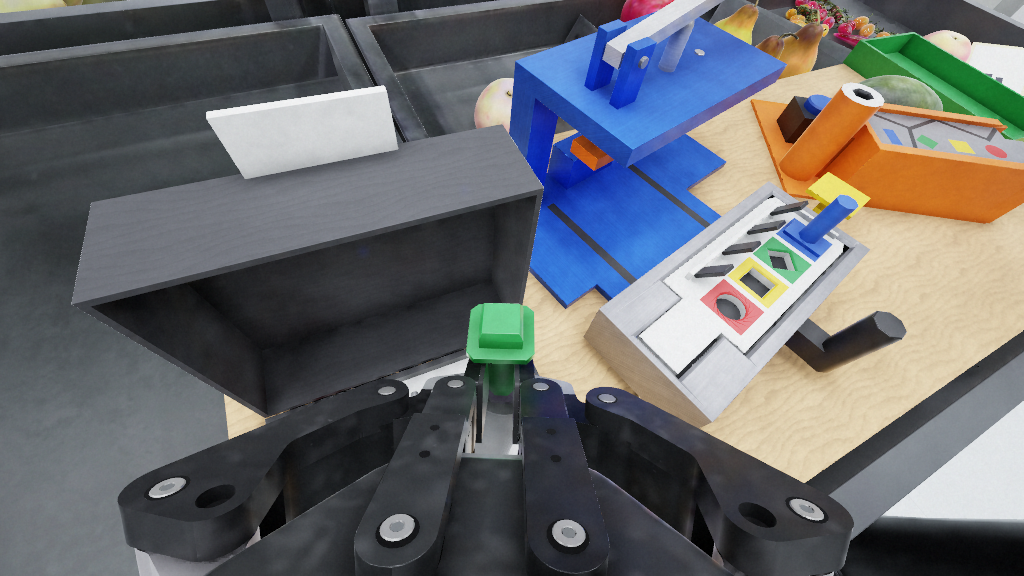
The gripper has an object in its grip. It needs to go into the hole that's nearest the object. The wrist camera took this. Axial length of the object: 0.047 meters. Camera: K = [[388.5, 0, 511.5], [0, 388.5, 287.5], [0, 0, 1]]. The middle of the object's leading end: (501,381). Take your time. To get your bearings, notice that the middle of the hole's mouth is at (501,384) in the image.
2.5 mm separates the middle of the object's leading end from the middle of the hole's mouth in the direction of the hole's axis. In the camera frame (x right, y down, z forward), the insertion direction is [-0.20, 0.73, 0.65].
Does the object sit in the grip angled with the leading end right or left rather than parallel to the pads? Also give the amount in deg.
0 degrees
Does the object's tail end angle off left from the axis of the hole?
Yes
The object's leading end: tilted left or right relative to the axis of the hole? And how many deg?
8 degrees right
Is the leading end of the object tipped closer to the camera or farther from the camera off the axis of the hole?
Farther
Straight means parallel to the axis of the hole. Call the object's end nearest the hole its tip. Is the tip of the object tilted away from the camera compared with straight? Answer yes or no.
yes
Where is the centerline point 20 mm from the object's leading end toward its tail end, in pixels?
(501,357)
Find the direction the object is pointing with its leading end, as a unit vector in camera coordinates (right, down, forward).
[-0.02, 0.65, 0.76]
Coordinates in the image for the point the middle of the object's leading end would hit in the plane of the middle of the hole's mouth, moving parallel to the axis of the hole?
(500,384)
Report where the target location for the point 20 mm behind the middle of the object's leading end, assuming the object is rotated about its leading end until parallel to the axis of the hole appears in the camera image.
(511,352)
